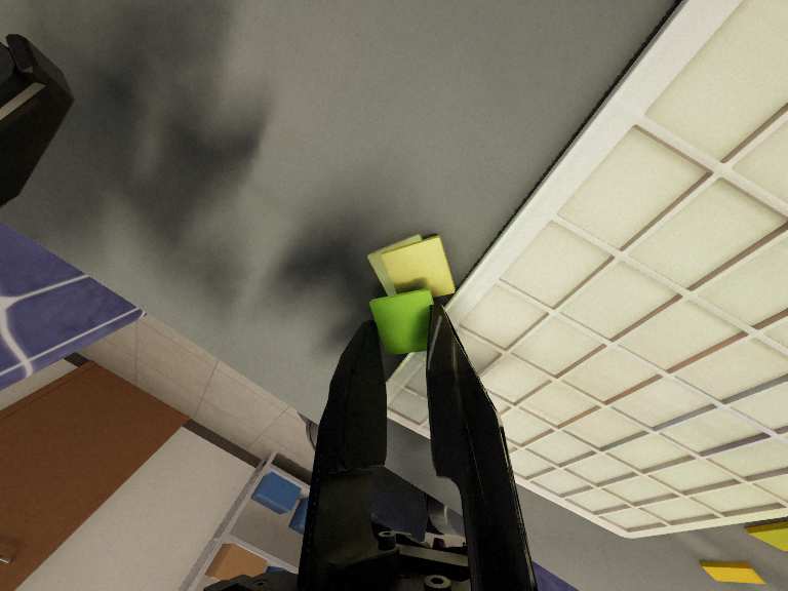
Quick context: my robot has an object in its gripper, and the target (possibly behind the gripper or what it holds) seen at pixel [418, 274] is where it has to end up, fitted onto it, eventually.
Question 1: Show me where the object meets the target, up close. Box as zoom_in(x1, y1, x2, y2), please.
zoom_in(340, 190, 540, 390)
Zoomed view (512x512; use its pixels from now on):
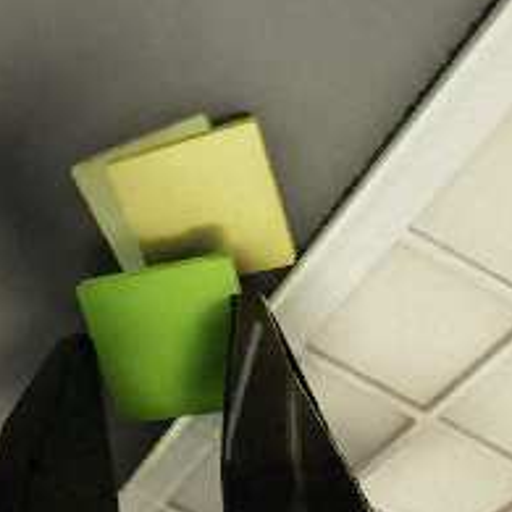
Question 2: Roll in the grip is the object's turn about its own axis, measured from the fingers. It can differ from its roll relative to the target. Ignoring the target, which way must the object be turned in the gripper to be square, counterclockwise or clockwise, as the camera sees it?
It must be turned counterclockwise in the gripper.
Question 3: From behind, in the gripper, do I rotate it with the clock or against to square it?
against
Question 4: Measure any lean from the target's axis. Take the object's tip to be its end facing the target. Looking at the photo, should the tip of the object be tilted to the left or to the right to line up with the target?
To the left.
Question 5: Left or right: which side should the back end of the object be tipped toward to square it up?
Right
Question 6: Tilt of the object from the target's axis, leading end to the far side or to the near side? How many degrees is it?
11° to the far side
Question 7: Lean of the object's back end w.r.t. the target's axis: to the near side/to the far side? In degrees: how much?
11° to the near side
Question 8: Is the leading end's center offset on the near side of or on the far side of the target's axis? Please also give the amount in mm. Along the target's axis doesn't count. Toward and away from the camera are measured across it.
17.4 mm to the far side
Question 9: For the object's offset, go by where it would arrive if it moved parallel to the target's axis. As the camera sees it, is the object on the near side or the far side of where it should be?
the far side
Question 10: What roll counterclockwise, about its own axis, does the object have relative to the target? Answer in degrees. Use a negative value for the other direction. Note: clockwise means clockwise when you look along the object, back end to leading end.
-1
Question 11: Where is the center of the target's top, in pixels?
(200, 215)
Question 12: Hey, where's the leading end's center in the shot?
(173, 338)
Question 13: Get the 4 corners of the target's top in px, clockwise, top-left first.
(103, 165), (255, 119), (297, 264), (156, 293)
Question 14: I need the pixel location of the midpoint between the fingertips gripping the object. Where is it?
(165, 319)
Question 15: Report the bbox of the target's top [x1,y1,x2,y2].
[103, 119, 297, 293]
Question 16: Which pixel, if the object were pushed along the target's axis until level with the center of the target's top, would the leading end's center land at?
(186, 297)
